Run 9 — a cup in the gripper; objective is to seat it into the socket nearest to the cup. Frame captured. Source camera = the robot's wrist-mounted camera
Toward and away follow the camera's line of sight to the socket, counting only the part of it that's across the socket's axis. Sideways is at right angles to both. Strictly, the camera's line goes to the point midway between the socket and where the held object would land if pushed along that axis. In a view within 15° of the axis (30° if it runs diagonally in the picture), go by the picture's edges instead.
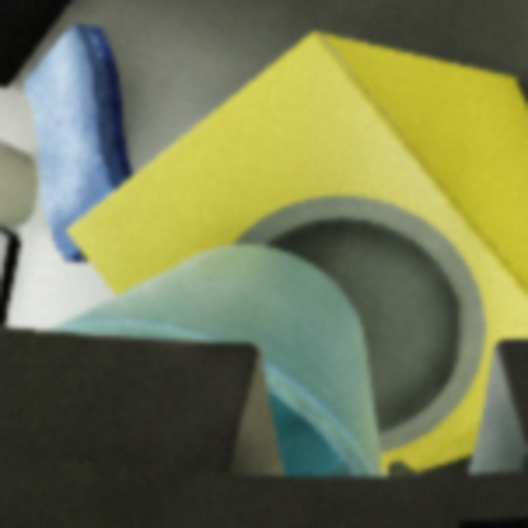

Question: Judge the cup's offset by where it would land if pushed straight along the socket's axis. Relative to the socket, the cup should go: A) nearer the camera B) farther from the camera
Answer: A
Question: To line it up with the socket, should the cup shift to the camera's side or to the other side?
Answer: the camera's side
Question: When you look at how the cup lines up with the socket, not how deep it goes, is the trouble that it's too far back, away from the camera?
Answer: Yes
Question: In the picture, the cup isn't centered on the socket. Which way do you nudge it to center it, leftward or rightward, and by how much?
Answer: Rightward, 18.8 mm
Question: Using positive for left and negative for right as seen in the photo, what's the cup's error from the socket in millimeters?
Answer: +18.8 mm
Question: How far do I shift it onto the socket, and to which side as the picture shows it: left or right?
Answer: 18.8 mm to the right
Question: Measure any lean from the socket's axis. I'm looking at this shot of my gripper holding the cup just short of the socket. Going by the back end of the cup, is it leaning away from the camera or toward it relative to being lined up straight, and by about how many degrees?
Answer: Away from the camera, 6°
